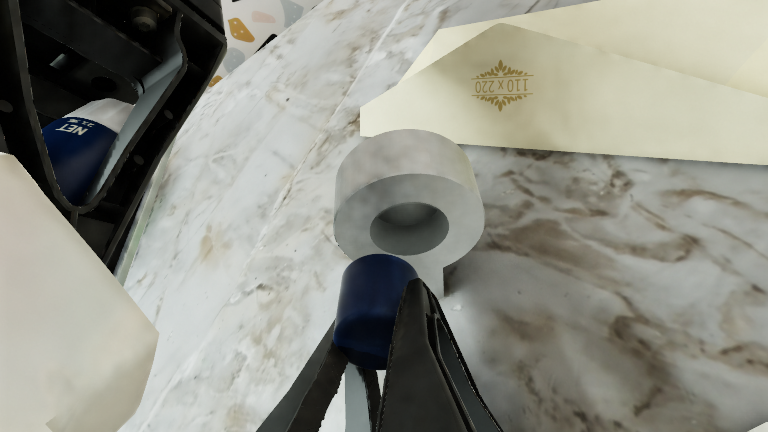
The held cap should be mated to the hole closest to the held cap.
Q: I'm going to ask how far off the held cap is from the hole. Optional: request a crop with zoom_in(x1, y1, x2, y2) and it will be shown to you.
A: zoom_in(280, 120, 520, 360)
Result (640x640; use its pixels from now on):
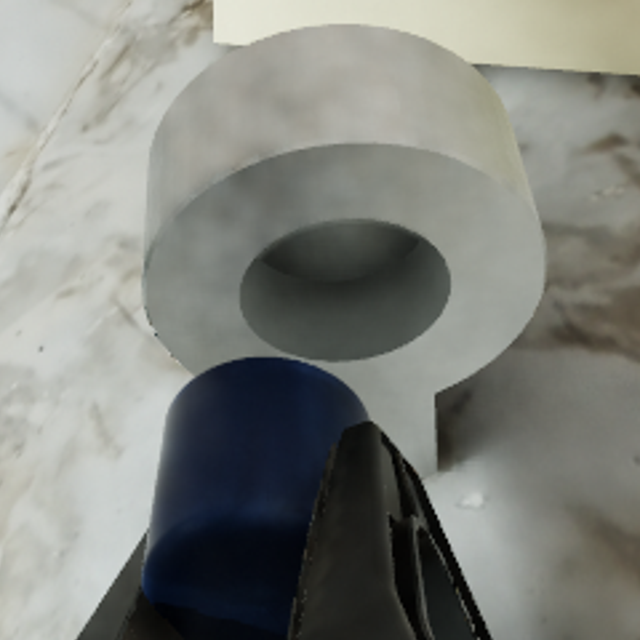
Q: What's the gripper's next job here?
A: Tilt the held cap's tail end 3 degrees right and 11 degrees away from the camera, pivoting on its leading end. Shift the held cap 11.2 mm right and 7.7 mm towards the camera. Then guide it straight in.
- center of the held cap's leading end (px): [268, 435]
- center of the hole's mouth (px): [345, 294]
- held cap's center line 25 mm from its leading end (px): [260, 598]
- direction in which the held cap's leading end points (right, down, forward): [0.03, -0.57, 0.82]
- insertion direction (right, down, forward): [-0.04, -0.72, 0.70]
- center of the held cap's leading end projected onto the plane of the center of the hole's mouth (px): [263, 339]
